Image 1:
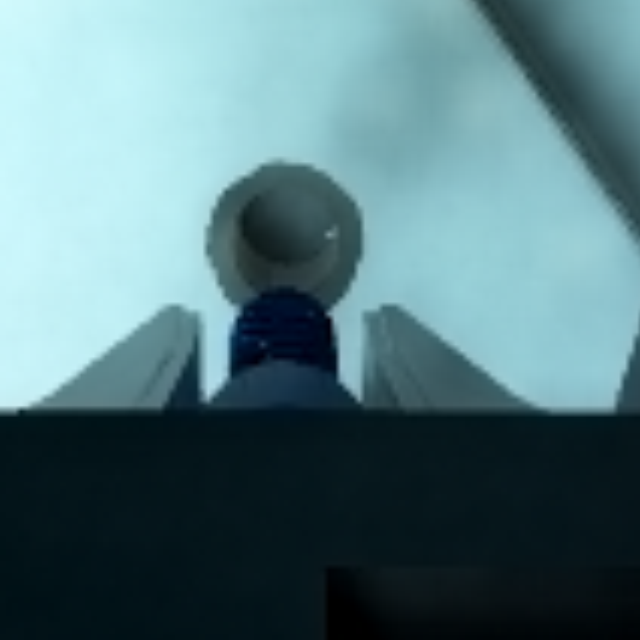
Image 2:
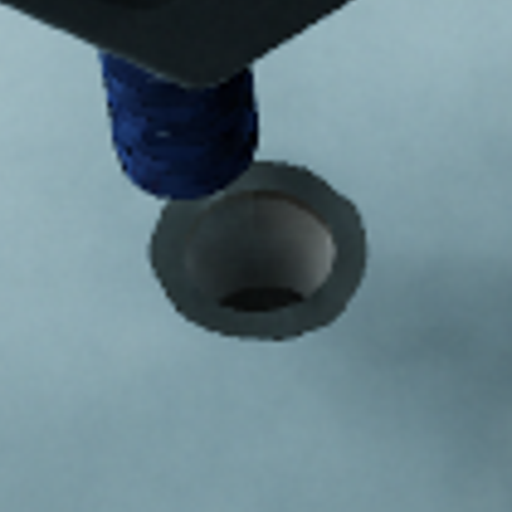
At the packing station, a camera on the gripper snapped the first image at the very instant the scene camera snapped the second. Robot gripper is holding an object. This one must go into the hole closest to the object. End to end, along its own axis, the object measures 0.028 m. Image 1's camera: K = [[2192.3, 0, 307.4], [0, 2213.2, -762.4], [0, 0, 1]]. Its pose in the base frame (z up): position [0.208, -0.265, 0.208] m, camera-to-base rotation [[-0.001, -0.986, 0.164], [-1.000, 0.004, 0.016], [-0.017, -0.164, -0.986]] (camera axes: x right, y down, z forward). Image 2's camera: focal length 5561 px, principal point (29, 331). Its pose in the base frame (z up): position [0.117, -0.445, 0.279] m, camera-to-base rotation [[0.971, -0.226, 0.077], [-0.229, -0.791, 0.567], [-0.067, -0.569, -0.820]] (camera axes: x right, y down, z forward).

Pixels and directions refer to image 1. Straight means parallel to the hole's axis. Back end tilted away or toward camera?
away

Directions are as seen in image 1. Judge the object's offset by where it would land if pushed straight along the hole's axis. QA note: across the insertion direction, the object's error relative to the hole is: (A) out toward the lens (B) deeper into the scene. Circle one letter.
B

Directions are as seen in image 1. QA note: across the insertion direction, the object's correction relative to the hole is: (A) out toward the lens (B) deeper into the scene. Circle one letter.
A

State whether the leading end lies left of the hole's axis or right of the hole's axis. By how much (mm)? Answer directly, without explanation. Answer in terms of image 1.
Right, 0.5 mm

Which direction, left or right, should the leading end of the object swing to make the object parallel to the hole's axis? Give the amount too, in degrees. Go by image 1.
Right, 1°

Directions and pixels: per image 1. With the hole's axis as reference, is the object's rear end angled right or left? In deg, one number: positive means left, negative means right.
-1
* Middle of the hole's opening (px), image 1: (285, 243)
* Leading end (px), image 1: (282, 342)
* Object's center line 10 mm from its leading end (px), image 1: (281, 395)
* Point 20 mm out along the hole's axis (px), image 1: (277, 321)
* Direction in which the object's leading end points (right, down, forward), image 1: [0.00, 0.12, 0.99]
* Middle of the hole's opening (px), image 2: (258, 250)
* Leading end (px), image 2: (187, 140)
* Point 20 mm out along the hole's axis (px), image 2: (246, 40)
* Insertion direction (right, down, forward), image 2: [0.07, 0.57, 0.82]
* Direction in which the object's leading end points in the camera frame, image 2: [0.11, 0.54, 0.83]
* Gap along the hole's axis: 12.3 mm
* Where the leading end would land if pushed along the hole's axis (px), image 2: (196, 267)
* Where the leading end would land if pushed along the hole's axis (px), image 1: (286, 292)
